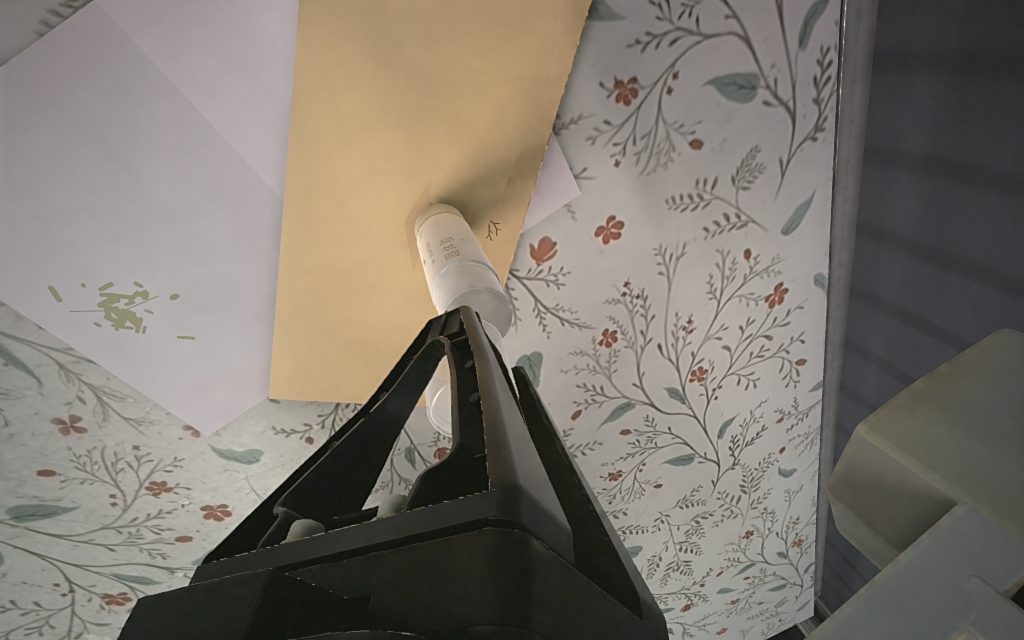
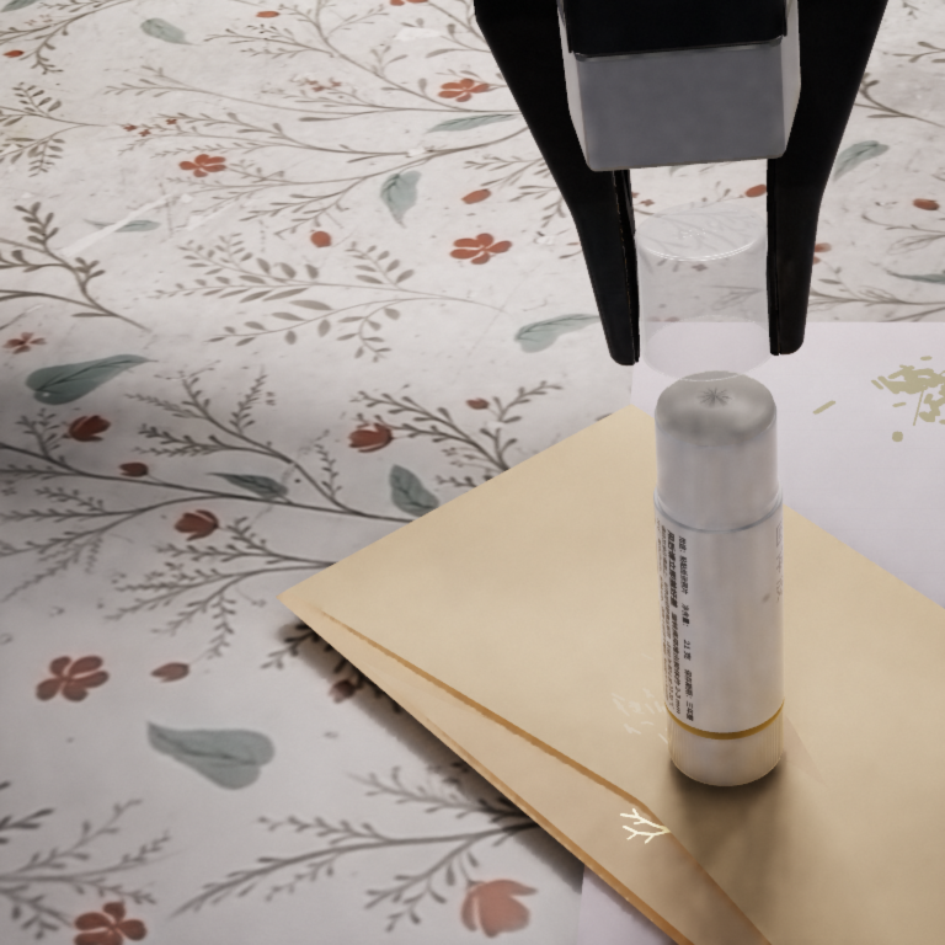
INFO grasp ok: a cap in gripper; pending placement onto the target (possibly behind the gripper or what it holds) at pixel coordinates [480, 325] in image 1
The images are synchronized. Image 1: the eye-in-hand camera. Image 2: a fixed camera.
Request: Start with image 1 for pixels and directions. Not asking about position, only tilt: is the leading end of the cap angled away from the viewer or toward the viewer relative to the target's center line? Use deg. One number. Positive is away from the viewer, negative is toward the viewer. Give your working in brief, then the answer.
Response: Leading end at (462, 351)
10 mm back along its center line: (466, 372)
If it were straight, that would be at (468, 369)
The difference has a component of 1.6 px away from the viewer
At about 2.67 px/mm, that's 1.6 / 2.67 = 0.6 mm
Its rear end leans asin(0.6 / 10) = 3° that way, so its leading end points toward the viewer
Final answer: -3
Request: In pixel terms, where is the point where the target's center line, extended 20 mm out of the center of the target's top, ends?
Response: (495, 360)
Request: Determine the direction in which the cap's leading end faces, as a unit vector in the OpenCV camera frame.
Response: [-0.21, -0.57, 0.80]
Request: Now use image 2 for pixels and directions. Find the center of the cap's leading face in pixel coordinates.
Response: (708, 347)
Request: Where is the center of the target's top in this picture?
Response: (714, 395)
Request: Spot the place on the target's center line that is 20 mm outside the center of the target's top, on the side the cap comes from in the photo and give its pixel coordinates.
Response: (712, 307)
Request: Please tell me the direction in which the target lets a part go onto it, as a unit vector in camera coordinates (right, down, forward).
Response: [0.08, 0.79, 0.60]
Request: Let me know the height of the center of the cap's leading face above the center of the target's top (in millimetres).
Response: 5.0
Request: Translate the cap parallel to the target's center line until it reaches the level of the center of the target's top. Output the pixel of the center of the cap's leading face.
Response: (709, 369)
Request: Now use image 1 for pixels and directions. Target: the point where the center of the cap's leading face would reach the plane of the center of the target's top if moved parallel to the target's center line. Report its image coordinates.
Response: (459, 342)
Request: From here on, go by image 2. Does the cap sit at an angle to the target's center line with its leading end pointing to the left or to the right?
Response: Right
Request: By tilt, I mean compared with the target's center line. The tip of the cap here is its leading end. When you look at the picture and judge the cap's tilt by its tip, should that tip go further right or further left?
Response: The tip should go further left.
